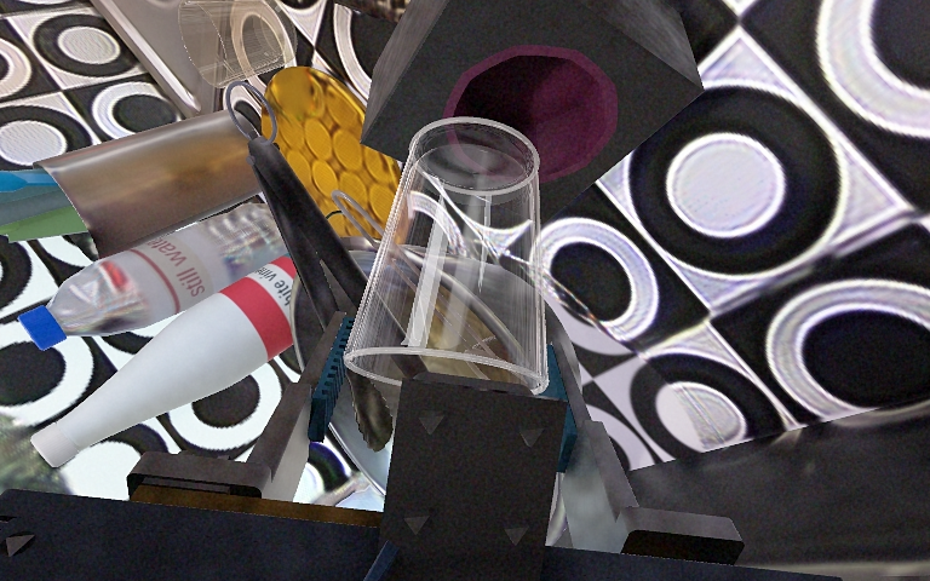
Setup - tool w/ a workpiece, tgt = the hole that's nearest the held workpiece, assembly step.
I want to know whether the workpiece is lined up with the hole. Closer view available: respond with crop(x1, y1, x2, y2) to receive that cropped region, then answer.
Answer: crop(170, 0, 740, 570)
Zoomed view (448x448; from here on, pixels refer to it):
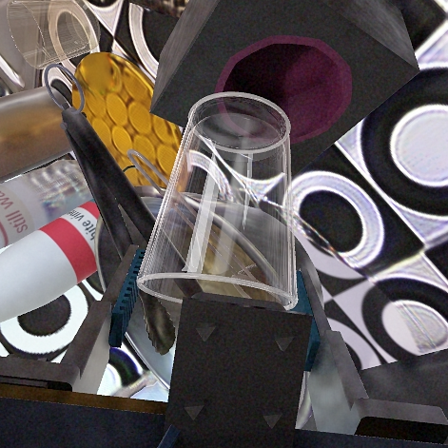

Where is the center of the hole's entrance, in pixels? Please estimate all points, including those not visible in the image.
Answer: [282, 97]

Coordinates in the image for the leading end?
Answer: [239, 124]

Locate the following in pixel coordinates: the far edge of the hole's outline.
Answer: [281, 140]

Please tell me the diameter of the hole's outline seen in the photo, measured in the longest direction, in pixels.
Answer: 122

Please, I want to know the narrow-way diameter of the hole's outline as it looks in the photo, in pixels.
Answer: 95

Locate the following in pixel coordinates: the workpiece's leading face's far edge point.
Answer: [242, 151]

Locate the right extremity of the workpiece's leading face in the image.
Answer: [290, 127]

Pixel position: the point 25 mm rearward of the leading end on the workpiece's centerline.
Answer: [233, 168]

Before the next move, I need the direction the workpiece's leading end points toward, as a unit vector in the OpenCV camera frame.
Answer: [0.12, -0.93, 0.34]

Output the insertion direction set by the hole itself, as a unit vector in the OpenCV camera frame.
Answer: [0.03, -0.85, 0.53]

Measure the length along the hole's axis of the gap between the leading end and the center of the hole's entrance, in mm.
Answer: 6.5

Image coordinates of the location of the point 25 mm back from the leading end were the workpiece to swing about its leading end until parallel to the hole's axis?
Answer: [238, 162]

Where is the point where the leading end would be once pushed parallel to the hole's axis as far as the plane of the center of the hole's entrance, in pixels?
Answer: [239, 115]

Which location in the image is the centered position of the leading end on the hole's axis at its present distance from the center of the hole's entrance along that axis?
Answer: [283, 106]

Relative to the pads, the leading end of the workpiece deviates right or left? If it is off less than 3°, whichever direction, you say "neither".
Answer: neither

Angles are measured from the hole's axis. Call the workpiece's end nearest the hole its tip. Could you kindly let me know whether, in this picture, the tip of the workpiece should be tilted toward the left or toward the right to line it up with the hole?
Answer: The tip should be tilted toward the left.

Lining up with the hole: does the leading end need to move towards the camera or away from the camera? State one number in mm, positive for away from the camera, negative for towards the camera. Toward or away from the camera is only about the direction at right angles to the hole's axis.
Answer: -10.7

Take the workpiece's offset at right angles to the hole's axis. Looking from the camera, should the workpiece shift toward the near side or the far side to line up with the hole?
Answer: Near side

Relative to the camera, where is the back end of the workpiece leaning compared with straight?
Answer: Away from the camera

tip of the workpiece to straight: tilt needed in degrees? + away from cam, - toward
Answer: +12°

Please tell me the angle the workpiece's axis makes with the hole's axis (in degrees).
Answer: 13
